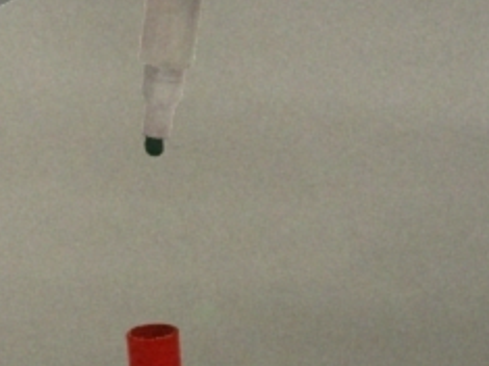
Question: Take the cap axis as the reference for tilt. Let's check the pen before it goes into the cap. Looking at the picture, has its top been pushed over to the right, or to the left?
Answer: Right
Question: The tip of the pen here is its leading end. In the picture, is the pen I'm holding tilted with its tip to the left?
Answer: Yes
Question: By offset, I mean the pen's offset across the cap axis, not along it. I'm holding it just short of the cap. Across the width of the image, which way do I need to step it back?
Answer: To the left.
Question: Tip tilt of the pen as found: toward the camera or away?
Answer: As found, the tip is tilted 5° toward the camera.
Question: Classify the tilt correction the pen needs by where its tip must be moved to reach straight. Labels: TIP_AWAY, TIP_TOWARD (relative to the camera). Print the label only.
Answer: TIP_AWAY
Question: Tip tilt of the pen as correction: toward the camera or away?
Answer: As correction, the tip should be tilted 5° away from the camera.
